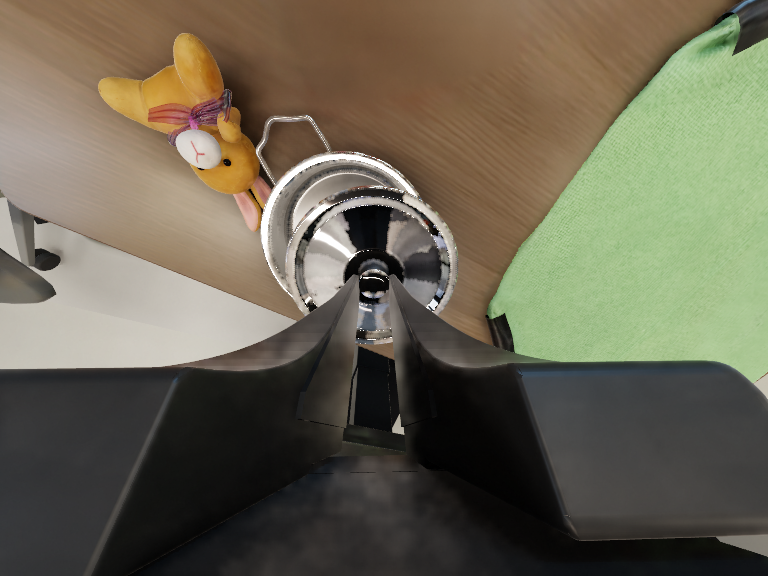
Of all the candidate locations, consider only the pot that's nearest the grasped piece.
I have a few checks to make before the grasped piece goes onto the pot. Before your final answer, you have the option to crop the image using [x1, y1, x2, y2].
[180, 30, 540, 390]
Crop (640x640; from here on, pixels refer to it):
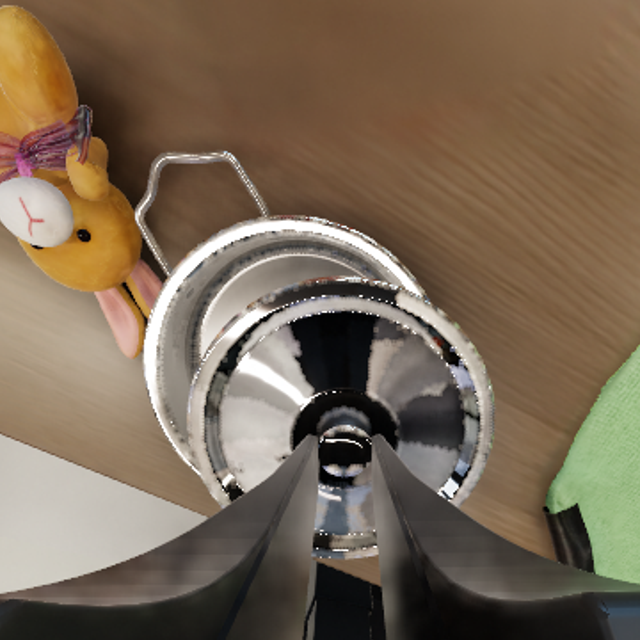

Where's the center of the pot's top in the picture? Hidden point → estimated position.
(298, 386)

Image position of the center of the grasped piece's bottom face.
(344, 436)

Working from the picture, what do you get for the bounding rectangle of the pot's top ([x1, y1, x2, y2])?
[142, 215, 447, 516]

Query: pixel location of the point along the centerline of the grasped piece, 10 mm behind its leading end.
(345, 450)

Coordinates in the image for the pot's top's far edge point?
(282, 515)

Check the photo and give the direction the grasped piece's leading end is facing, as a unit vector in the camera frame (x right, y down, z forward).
[-0.06, -0.47, 0.88]

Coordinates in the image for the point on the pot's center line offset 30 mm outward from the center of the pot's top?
(287, 414)

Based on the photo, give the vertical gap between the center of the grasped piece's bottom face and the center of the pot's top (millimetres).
7.4 mm

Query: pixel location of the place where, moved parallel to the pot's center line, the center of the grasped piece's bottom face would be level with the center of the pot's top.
(344, 429)

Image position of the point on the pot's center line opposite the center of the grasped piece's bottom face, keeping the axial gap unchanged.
(296, 392)

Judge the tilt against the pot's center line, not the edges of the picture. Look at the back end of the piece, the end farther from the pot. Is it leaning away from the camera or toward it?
Away

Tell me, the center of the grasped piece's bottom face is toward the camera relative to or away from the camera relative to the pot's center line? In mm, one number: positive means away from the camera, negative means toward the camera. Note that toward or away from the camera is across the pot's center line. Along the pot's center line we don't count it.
+12.3
